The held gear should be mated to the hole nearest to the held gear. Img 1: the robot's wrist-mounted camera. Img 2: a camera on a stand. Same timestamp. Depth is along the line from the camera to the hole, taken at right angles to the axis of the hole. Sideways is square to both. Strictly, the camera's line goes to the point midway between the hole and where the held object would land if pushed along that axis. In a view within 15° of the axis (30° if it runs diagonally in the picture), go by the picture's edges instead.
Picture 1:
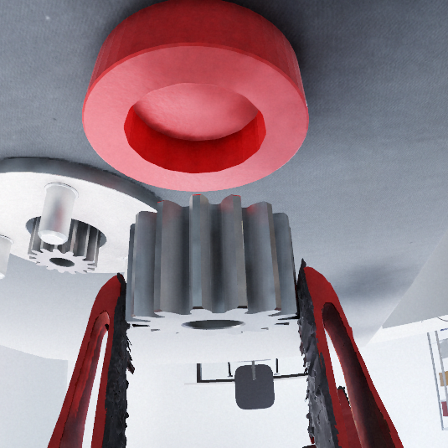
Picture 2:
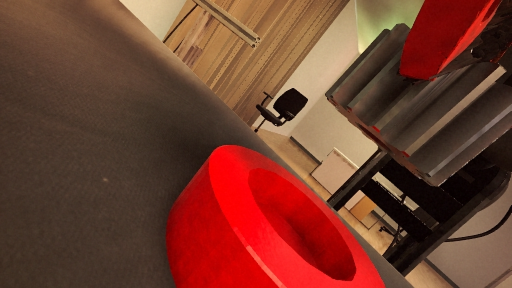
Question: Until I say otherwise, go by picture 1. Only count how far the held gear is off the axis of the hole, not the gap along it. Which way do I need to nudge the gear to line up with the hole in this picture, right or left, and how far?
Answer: Left, 4.8 mm
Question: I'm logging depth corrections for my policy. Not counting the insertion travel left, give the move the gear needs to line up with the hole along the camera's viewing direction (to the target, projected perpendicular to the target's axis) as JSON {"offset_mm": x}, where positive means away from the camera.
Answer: {"offset_mm": 2.2}
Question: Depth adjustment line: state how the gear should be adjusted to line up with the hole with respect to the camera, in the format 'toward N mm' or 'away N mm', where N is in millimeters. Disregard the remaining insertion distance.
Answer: away 2.2 mm
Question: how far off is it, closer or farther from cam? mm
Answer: closer, 2.2 mm
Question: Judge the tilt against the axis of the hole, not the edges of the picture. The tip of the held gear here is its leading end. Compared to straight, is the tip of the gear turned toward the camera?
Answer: Yes
